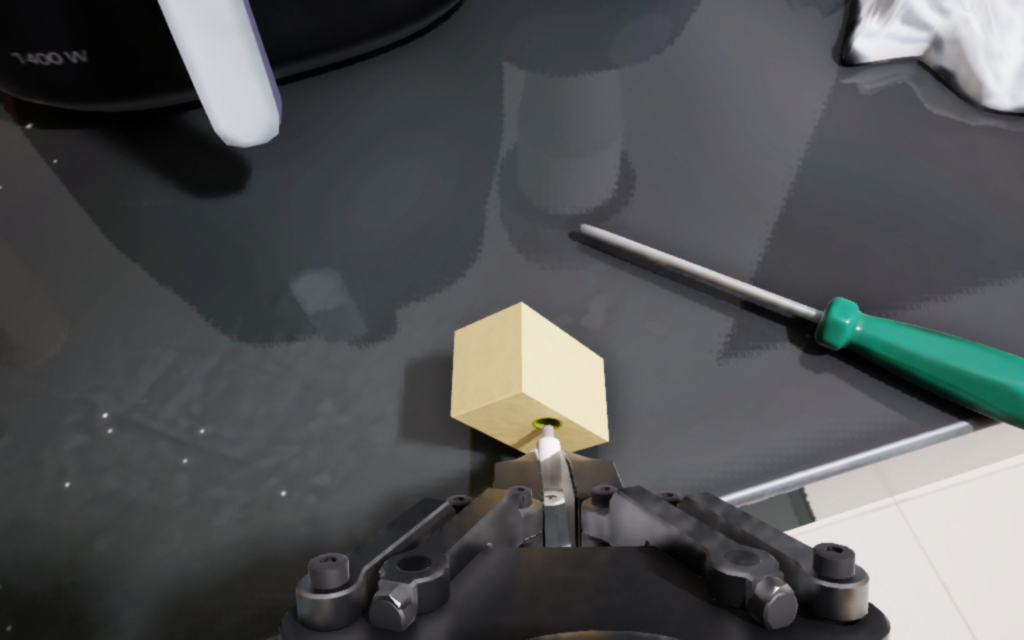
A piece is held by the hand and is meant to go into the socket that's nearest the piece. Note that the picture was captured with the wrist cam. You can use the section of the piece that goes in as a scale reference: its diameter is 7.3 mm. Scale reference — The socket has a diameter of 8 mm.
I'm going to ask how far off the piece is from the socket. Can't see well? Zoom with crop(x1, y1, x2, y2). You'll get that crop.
crop(500, 390, 620, 510)
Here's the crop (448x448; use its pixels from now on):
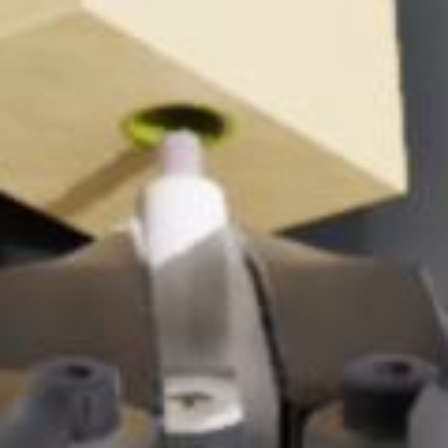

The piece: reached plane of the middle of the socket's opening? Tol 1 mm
Yes
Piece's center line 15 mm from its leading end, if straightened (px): (181,310)
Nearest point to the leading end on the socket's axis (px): (177,133)

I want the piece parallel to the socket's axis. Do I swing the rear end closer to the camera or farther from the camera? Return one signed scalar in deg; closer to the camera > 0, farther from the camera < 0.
-3
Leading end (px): (177,137)
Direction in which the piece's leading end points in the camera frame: [-0.01, -0.81, 0.58]
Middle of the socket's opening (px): (177,126)
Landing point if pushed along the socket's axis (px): (176,129)
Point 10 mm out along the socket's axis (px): (180,240)
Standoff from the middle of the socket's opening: 0.6 mm
